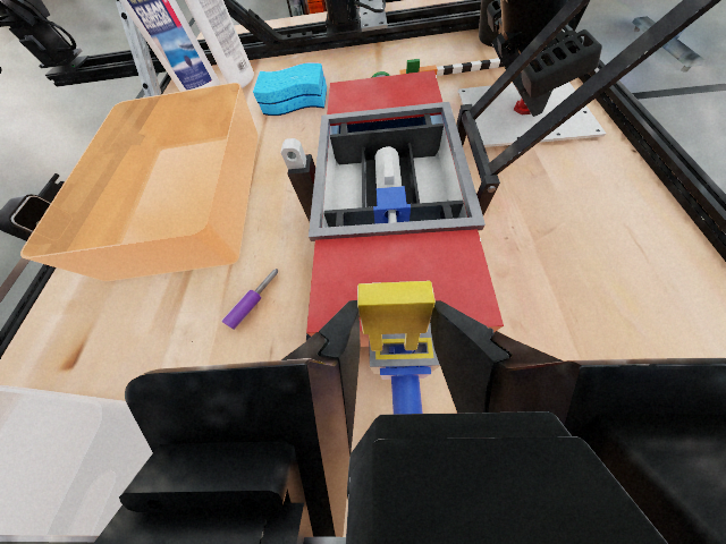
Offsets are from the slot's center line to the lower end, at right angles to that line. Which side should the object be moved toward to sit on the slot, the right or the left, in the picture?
right

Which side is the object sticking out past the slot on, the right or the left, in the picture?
left

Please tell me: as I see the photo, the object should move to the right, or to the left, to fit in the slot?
To the right

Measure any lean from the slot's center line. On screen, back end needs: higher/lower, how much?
Lower, 11°

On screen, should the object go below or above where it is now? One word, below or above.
above
